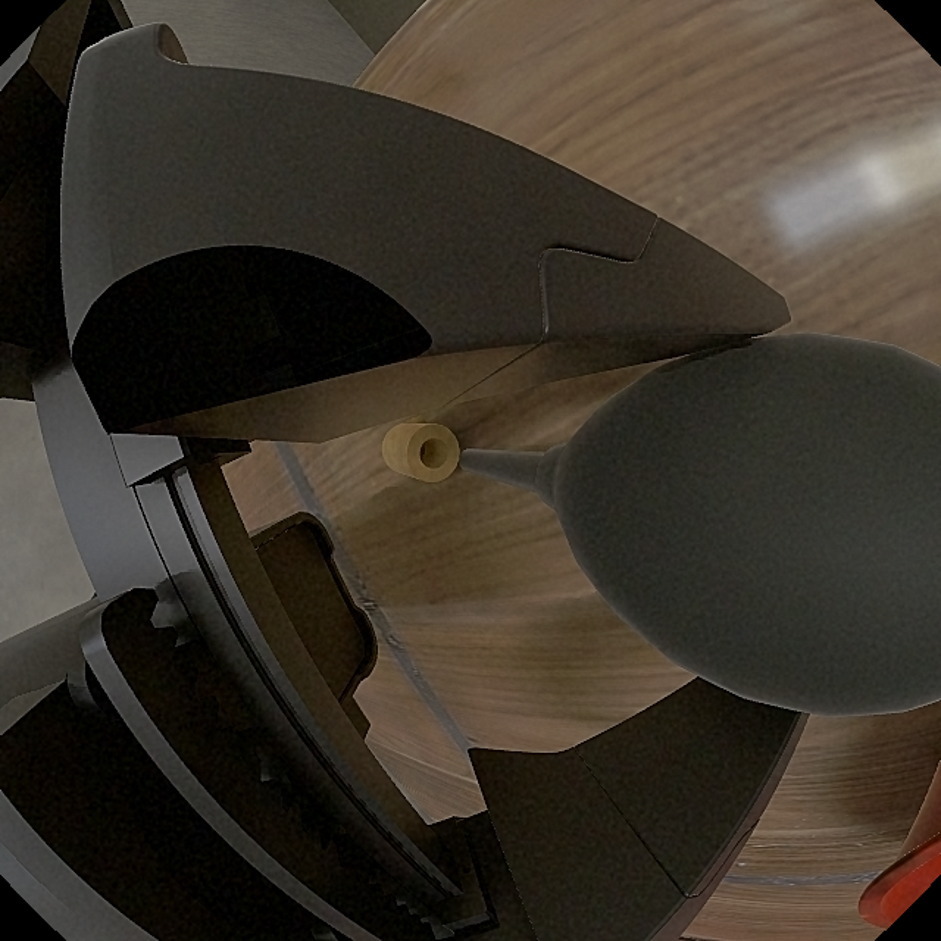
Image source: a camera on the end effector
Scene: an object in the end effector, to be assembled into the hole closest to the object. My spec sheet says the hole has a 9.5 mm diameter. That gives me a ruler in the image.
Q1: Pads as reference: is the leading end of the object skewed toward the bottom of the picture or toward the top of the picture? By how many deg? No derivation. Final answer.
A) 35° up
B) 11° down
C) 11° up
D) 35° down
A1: C

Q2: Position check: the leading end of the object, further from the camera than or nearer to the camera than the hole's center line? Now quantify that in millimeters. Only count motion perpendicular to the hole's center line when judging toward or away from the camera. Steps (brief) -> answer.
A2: Leading end at (466, 459), hole at (433, 453)
Gap along the axis ≈ 11.6 mm
Pushed straight in, it lands at (449, 456)
Its miss has a component of 15.8 px further from the camera
Scale that way ≈ 2.89 px/mm
Offset = 15.8 / 2.89 = 5.5 mm
Answer: 5.5 mm further

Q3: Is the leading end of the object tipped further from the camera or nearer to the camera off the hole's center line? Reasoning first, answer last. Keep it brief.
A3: If it were straight, the object would be seen about 29° from end-on
It's seen about 33° from end-on
Its back end leans 33 - 29 = 4° further from the camera, so its leading end points nearer to the camera
Answer: nearer

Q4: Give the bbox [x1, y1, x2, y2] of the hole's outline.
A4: [419, 437, 447, 468]

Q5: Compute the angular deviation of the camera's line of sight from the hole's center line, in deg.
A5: 24

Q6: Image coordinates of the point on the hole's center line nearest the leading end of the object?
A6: (450, 456)
